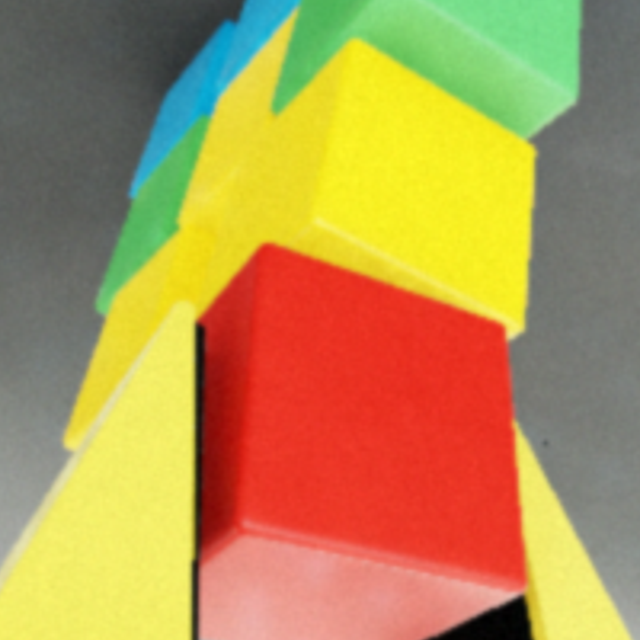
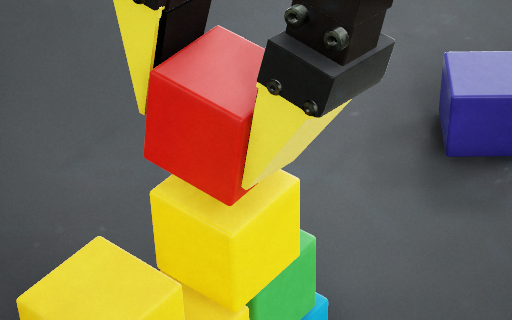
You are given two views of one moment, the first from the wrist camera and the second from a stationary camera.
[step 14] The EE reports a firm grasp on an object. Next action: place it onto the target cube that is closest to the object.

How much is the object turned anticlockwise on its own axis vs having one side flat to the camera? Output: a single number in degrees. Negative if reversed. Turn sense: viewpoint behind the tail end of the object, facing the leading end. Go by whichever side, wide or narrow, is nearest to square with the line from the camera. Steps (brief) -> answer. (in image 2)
Across its leading end, its midline runs from x=175, y=132 to x=262, y=181
Square to the camera, that would run from x=164, y=150 to x=272, y=163
So it's rolled about 32° clockwise
=> -32

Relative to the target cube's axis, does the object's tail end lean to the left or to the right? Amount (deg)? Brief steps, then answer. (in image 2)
Leading end at x=218, y=156
20 mm back along its center line: x=225, y=99
If it were straight, that would be at x=215, y=98
The difference has a component of 10.2 px to the right
At about 3.78 px/mm, that's 10.2 / 3.78 = 2.7 mm
Its tail end leans asin(2.7 / 20) = 8° that way, so its leading end points to the left
=> Right, 8 deg

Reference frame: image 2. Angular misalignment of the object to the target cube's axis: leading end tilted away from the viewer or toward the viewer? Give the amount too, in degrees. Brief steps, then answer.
If it were straight, the object would be seen about 50° from end-on
It's seen about 50° from end-on
Its tail end leans 50 - 50 = 0°
=> 0 deg

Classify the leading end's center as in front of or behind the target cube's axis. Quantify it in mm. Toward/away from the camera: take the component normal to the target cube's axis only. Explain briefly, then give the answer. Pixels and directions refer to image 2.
Image 2: leading end at x=218, y=156, target cube at x=224, y=184
Image 1: leading end at x=324, y=344, target cube at x=351, y=330
Let g be the gap along the axis, d the offset away from image 2's camera, and s the offset to the right in image 2
s ≈ -1.3 mm
In image 2 it looks 7.7 mm out along the axis: 0.75 g + 0.66 d = 7.7
In image 1 it looks 2.1 mm out along the axis: 0.85 g - 0.5 d - 0.13 s = 2.1
Solving: g = 5.5 mm, d = 5.4 mm
=> Behind, 5.4 mm

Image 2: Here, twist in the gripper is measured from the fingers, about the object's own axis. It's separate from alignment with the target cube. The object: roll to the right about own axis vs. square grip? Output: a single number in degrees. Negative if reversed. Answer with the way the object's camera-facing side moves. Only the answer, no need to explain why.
2

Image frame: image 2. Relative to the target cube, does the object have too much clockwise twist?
No.

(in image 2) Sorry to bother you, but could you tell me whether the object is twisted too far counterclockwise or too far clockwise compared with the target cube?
Counterclockwise
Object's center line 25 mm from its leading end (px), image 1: x=315, y=561
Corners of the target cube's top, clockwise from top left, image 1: x=186, y=327, x=310, y=219, x=529, y=333, x=383, y=415
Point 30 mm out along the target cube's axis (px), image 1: x=306, y=575
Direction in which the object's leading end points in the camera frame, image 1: [0.00, -0.79, 0.62]
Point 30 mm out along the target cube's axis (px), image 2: x=220, y=97
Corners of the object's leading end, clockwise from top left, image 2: x=141, y=158, x=208, y=108, x=293, y=155, x=230, y=209
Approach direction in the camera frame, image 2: [0.02, 0.76, 0.64]
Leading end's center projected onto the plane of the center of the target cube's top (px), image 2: x=219, y=171
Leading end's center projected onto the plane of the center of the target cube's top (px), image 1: x=333, y=304

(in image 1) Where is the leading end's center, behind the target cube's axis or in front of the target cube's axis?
In front

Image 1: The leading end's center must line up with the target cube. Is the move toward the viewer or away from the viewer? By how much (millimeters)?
Away, 4.9 mm

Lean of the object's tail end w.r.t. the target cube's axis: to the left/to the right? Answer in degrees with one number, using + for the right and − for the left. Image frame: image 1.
8

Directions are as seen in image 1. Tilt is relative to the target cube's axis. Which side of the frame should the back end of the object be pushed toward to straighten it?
Left
